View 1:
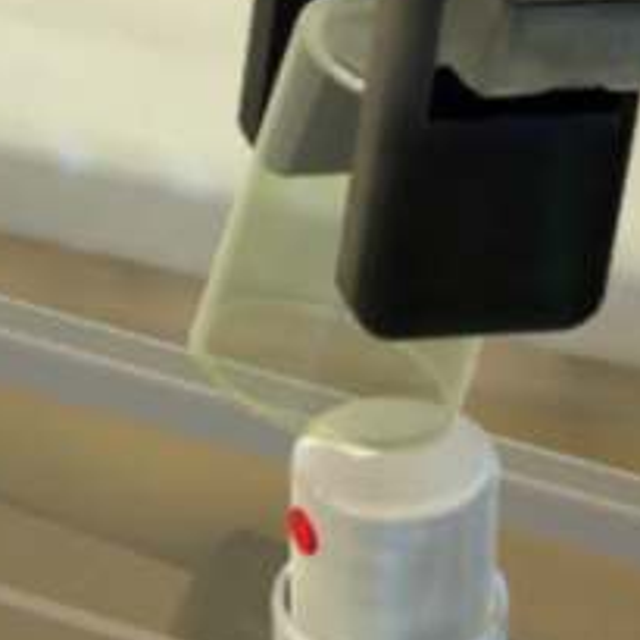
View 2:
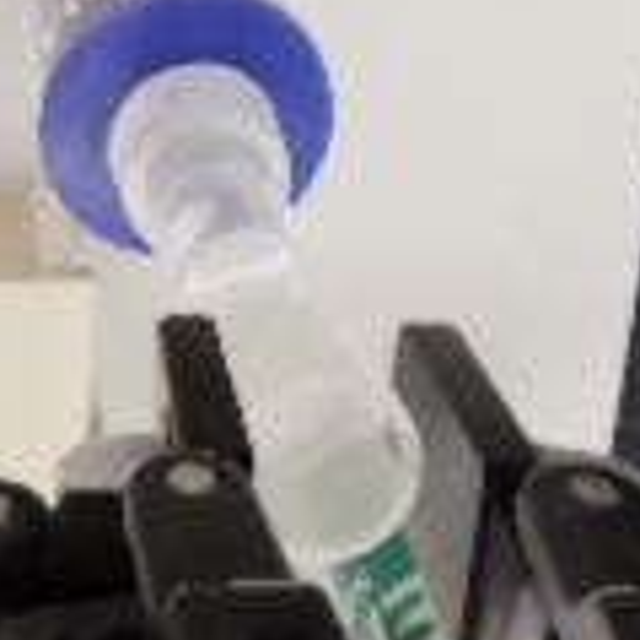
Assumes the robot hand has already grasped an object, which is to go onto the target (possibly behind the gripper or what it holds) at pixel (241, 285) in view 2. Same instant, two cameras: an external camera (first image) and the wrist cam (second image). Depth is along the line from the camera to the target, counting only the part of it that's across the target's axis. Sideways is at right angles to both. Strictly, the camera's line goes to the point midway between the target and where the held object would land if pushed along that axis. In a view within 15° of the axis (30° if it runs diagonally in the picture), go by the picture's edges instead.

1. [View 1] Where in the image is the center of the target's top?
(395, 453)
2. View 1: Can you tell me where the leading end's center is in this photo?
(323, 377)
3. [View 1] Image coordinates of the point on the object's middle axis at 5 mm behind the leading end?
(340, 327)
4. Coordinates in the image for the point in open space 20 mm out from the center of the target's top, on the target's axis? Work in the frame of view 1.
(398, 270)
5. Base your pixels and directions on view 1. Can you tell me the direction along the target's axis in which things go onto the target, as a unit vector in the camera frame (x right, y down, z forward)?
[0.00, 0.80, 0.60]
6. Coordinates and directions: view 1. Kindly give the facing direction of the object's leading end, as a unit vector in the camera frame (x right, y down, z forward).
[-0.28, 0.86, 0.44]
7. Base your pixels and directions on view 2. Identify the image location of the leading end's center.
(275, 384)
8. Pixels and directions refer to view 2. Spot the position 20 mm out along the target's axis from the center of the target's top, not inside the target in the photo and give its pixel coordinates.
(271, 369)
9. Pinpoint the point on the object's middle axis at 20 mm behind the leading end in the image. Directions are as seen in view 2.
(303, 434)
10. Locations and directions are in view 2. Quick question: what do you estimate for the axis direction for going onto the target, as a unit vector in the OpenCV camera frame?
[-0.08, -0.52, 0.85]
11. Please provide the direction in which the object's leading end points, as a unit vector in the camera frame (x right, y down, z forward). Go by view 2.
[-0.02, -0.22, 0.97]
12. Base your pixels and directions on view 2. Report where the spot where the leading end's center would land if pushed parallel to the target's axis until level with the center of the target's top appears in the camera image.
(257, 331)
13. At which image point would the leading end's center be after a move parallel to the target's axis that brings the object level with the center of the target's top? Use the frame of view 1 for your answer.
(323, 491)
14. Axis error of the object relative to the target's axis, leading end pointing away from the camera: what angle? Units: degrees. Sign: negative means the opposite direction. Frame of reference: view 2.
+18
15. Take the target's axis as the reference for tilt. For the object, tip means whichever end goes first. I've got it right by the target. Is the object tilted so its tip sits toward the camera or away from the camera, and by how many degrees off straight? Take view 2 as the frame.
Tip away from the camera, 18°
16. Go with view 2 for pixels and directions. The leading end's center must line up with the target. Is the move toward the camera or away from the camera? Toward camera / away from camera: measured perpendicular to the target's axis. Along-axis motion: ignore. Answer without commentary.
Toward
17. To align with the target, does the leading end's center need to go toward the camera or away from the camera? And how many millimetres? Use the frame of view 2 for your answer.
Toward, 8.3 mm
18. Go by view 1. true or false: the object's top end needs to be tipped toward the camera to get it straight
true
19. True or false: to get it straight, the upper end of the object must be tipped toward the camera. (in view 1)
True
